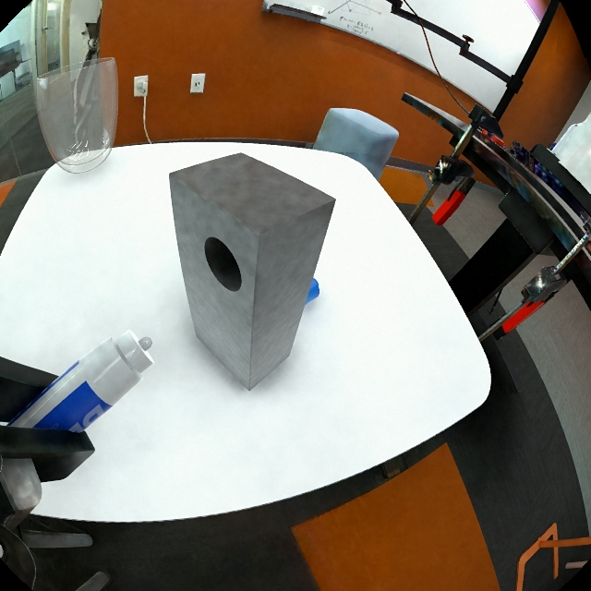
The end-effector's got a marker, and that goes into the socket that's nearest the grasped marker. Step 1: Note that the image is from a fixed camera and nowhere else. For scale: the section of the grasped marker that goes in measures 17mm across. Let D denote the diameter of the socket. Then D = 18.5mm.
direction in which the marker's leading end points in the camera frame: [0.70, -0.56, 0.45]

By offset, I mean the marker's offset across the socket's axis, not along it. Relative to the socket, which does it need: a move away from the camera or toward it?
toward

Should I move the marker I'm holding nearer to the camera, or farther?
I should move it nearer.

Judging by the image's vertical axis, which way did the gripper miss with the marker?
Down
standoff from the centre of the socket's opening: 28.9 mm
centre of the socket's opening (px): (221, 264)
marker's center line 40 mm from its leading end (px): (59, 413)
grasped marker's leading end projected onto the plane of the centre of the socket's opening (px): (223, 291)

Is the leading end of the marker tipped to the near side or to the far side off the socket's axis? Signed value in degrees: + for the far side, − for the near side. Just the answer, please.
-8

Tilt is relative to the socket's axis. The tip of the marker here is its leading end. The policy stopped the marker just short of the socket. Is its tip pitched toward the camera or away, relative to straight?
Its tip is pitched toward the camera.

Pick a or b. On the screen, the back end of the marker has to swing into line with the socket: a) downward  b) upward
b

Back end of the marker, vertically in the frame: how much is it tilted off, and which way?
3°, down
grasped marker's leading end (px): (151, 339)
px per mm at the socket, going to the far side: 1.4
